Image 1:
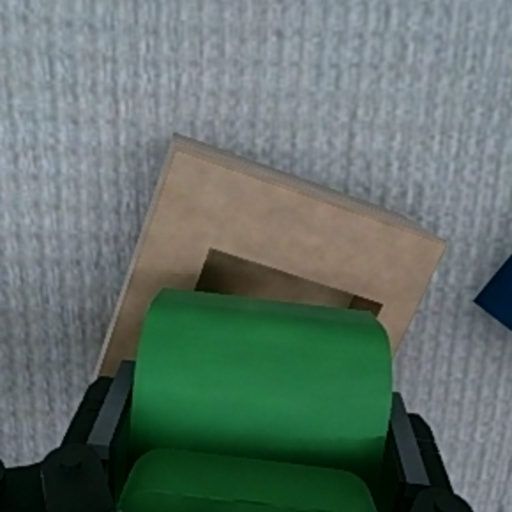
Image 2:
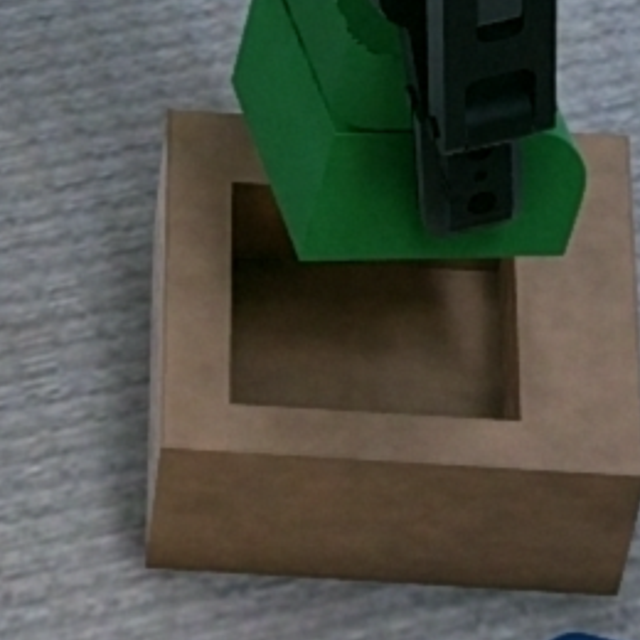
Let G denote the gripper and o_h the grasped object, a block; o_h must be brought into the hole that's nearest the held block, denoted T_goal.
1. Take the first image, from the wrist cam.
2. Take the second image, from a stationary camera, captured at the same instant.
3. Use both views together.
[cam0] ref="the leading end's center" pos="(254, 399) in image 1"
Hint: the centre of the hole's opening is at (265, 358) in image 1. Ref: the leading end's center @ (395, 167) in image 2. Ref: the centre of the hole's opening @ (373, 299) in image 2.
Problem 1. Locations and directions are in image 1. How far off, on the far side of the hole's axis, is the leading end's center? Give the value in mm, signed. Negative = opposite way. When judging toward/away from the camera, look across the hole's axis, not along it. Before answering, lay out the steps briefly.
Image 1: leading end at (254, 399), hole at (265, 358)
Image 2: leading end at (395, 167), hole at (373, 299)
Let g be the gap along the axis, d the offset away from image 1's camera, and s the offset to the right in image 1
s ≈ -7.3 mm
In image 1 it looks 10.7 mm out along the axis: 0.46 g + 0.89 d + 0.03 s = 10.7
In image 2 it looks 30.5 mm out along the axis: 0.64 g - 0.53 d - 0.56 s = 30.5
Solving: g = 36.0 mm, d = -6.3 mm
=> -6.3
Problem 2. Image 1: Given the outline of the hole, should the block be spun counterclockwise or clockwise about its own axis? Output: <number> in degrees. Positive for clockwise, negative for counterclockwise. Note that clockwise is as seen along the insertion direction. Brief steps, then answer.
Across its leading end, its midline runs from (152, 387) to (356, 411)
Matched to the hole, that would run from (157, 364) to (350, 434)
So it's rolled about 13° counterclockwise
=> 13
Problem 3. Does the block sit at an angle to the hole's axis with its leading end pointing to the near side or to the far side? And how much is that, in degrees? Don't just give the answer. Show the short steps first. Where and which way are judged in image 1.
If it were straight, the block would be seen about 31° from end-on
It's seen about 20° from end-on
Its rear end leans 31 - 20 = 11° to the near side, so its leading end points to the far side
=> far side, 11 degrees
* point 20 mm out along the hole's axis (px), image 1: (273, 385)
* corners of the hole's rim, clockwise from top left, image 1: (209, 247), (383, 304), (313, 455), (149, 411)
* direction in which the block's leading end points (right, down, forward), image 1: [0.04, -0.14, 0.99]
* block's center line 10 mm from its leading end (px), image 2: (405, 133)
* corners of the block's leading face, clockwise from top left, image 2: (230, 80), (485, 78), (564, 256), (299, 260)
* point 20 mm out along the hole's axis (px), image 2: (383, 244)
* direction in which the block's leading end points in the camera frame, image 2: [-0.14, 0.73, 0.66]
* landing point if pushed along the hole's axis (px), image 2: (377, 267)
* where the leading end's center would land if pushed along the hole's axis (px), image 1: (241, 348)
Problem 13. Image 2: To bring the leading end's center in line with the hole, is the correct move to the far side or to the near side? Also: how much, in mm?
near side, 9.8 mm
